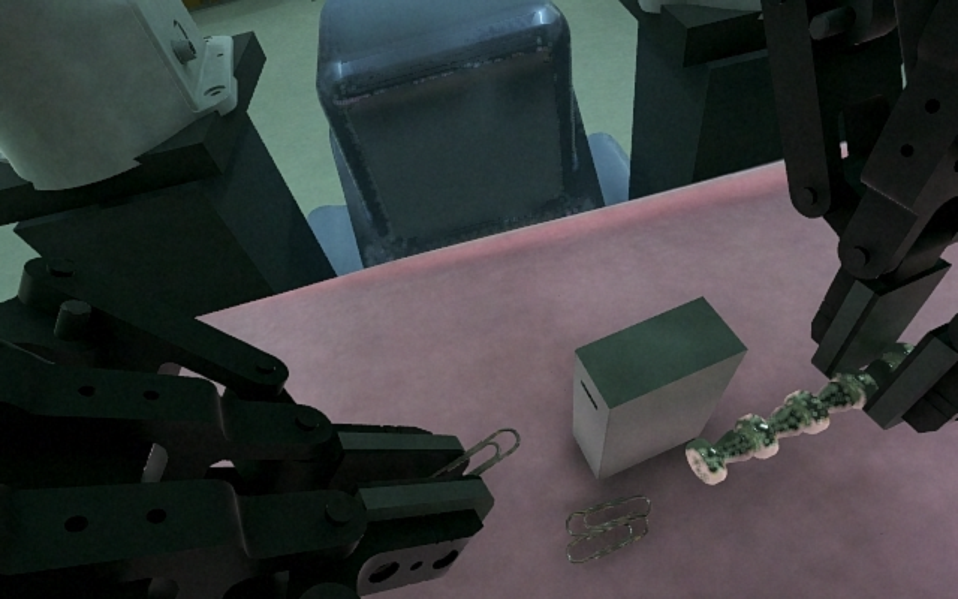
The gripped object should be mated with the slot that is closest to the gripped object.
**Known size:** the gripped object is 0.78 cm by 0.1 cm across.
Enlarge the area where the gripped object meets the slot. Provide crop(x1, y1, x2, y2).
crop(380, 260, 660, 540)
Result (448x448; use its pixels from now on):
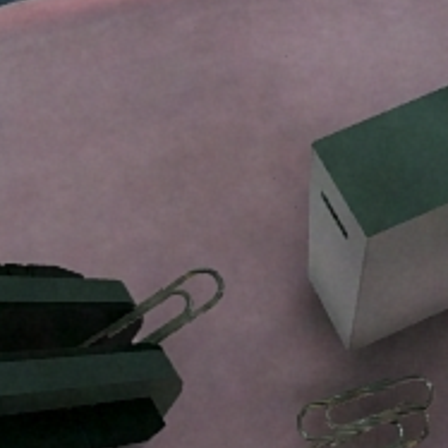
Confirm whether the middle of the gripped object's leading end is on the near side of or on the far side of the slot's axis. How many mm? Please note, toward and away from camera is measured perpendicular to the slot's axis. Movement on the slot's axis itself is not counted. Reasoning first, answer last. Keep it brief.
Leading end at (220, 275), slot at (334, 215)
Gap along the axis ≈ 22.6 mm
Pushed straight in, it lands at (346, 221)
Its miss has a component of 8.7 px to the near side
Scale that way ≈ 1.41 px/mm
Offset = 8.7 / 1.41 = 6.2 mm
Answer: near side, 6.2 mm
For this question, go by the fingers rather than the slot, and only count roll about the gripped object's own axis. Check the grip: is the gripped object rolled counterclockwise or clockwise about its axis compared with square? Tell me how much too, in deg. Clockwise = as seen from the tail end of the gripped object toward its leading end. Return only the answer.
counterclockwise, 5 deg
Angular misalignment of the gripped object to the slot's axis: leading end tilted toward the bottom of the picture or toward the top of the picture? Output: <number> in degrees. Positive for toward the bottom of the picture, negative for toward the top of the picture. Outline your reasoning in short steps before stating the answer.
Leading end at (220, 275)
10 mm back along its center line: (168, 310)
If it were straight, that would be at (163, 300)
The difference has a component of 10.9 px toward the bottom of the picture
At about 6.51 px/mm, that's 10.9 / 6.51 = 1.7 mm
Its tail end leans asin(1.7 / 10) = 10° that way, so its leading end points toward the top of the picture
Answer: -10
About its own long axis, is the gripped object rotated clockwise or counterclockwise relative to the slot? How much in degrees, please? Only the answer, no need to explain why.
counterclockwise, 15 deg
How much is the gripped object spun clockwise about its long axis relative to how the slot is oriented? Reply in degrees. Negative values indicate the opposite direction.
-15
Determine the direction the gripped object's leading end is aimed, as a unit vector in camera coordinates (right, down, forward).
[0.85, -0.50, 0.18]
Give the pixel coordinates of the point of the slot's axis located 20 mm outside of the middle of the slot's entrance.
(228, 260)
